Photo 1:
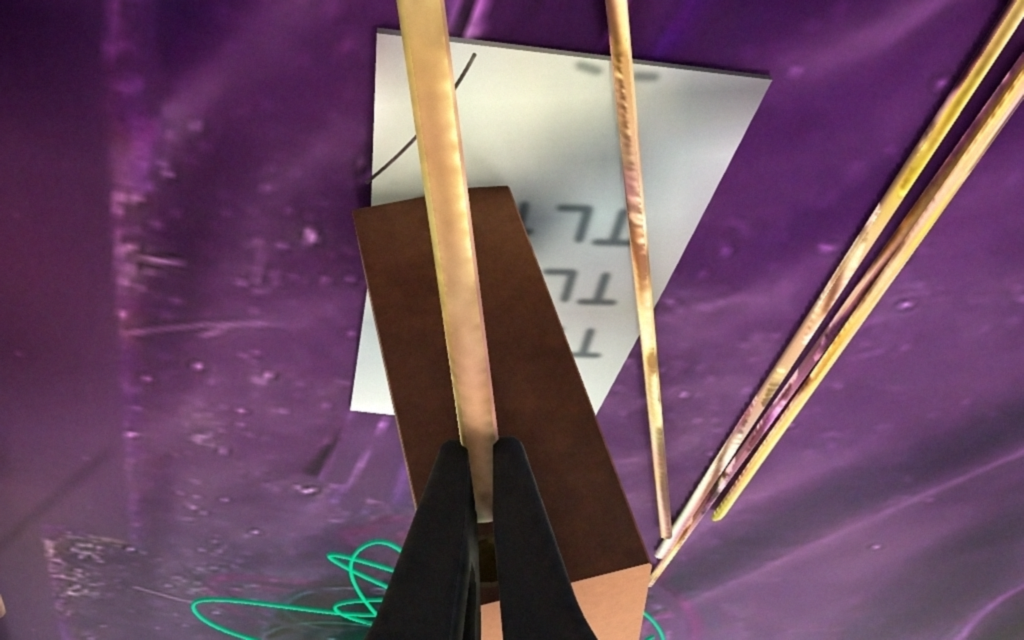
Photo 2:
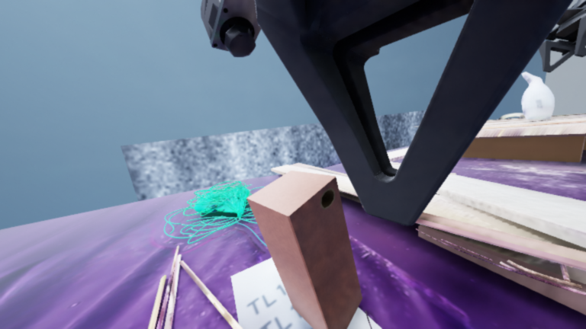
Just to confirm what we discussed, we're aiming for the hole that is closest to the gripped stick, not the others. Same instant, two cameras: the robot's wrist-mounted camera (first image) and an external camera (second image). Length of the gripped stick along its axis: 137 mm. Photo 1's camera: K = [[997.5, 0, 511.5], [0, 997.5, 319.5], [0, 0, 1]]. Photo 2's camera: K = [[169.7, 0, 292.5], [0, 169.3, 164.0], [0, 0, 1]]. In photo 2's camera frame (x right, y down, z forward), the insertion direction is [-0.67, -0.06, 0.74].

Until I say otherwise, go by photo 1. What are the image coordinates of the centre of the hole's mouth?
(491, 559)
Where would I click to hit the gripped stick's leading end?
(489, 513)
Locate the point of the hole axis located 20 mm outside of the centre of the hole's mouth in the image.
(485, 492)
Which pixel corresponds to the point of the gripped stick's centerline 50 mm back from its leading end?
(453, 248)
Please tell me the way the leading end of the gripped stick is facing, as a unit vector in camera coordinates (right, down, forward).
[0.06, 0.68, 0.73]
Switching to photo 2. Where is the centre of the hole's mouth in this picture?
(327, 198)
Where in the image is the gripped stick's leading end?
(365, 203)
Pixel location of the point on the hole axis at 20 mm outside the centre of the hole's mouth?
(371, 209)
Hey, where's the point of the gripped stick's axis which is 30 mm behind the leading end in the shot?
(479, 233)
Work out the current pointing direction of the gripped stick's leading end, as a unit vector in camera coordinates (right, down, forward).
[-0.70, -0.10, 0.71]
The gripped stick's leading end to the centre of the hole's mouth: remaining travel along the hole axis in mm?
17.9 mm
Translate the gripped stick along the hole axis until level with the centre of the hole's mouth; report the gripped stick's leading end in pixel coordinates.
(327, 194)
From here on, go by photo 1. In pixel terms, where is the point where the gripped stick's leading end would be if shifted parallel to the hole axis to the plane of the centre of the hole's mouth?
(494, 572)
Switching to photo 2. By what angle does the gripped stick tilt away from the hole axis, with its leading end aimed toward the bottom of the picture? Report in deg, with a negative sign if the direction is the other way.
-2
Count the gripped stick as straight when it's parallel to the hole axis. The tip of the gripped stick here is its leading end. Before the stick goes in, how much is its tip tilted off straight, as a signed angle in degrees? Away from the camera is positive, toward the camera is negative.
-3°
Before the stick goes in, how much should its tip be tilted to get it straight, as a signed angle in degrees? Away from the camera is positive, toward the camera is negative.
+3°
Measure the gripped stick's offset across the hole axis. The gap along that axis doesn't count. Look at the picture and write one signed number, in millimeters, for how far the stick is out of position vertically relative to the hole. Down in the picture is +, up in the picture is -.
-1.7 mm
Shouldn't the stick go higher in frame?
No
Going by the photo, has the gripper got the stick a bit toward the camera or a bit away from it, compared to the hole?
A bit toward the camera, 1.3 mm.
